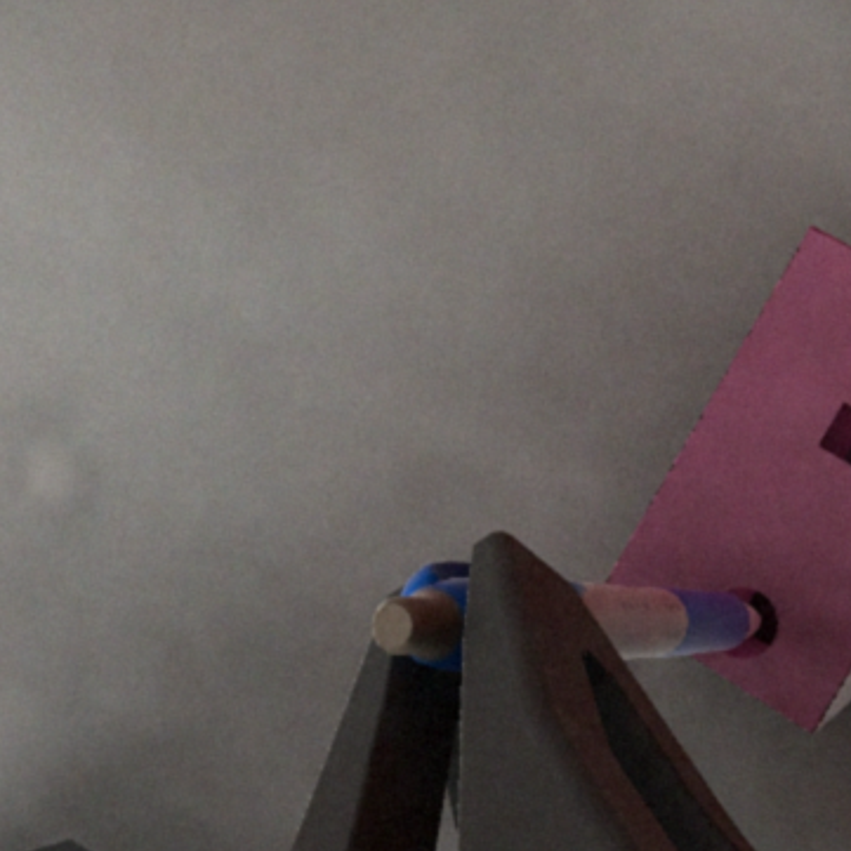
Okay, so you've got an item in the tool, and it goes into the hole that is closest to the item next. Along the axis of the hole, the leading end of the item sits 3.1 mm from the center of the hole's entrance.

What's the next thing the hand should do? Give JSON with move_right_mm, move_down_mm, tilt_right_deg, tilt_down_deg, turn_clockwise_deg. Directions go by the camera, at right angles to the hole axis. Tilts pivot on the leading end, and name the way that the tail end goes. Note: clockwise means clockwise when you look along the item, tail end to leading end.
{"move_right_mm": -2.1, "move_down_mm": 0.6, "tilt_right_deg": 2, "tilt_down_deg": 3, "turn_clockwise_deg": 0}
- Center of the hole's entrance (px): (742,623)
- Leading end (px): (749,620)
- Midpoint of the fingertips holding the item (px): (479,587)
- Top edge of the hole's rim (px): (742,586)
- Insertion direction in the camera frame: [0.27, 0.05, 0.96]
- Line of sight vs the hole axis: 12 degrees
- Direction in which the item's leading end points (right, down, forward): [0.30, 0.09, 0.95]
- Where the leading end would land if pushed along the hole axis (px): (752,619)
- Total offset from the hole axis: 2 mm
